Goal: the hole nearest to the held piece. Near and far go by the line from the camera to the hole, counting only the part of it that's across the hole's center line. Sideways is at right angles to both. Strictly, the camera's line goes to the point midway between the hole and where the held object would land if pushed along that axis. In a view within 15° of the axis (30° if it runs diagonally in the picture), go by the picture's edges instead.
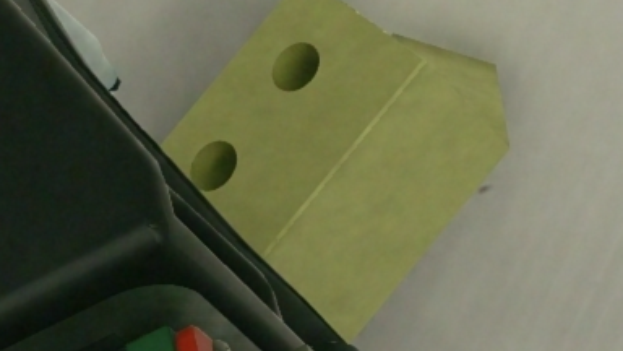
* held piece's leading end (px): (115, 87)
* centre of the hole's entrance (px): (213, 165)
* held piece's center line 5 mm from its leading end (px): (100, 75)
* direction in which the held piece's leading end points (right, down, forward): [0.30, 0.35, 0.89]
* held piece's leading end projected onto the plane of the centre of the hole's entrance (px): (216, 163)
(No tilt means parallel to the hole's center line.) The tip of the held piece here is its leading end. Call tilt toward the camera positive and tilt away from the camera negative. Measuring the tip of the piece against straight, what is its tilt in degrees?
-12°
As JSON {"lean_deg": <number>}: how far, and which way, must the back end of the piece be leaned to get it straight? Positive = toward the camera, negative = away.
{"lean_deg": -12}
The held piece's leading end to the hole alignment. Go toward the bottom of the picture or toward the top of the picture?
down
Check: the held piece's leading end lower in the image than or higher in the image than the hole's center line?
higher
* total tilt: 12 degrees
